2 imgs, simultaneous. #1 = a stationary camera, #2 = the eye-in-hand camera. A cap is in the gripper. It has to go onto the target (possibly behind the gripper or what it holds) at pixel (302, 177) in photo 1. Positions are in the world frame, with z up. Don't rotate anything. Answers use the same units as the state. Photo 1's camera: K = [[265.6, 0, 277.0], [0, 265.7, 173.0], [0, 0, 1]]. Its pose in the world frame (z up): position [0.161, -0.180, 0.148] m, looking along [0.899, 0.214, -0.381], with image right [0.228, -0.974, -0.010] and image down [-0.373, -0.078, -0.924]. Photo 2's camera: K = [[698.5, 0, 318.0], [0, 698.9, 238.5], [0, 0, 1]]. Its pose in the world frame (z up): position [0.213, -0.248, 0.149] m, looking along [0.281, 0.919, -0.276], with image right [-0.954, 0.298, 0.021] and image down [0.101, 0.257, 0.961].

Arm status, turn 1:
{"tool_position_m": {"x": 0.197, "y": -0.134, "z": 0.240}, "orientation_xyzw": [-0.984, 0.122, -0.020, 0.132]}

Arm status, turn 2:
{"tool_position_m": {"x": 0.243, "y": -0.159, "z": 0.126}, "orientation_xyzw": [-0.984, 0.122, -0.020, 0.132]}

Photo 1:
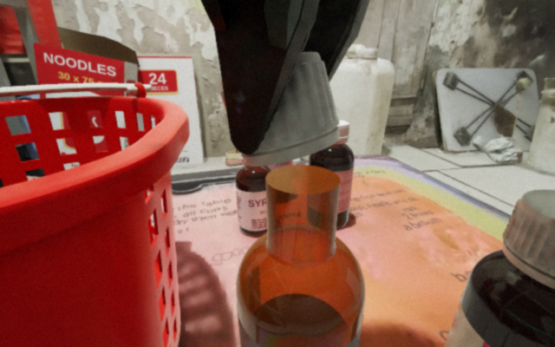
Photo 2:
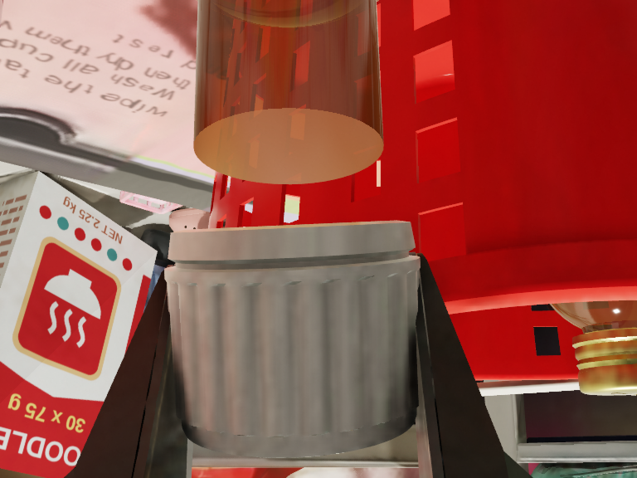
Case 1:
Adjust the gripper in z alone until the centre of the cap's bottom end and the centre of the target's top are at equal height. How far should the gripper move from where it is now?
{"x": 0.000, "y": 0.000, "z": -0.009}

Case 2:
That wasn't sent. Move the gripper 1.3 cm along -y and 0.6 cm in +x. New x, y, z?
{"x": 0.249, "y": -0.172, "z": 0.126}

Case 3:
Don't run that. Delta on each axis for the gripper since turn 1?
{"x": 0.046, "y": -0.025, "z": -0.114}

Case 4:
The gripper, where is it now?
{"x": 0.243, "y": -0.159, "z": 0.126}
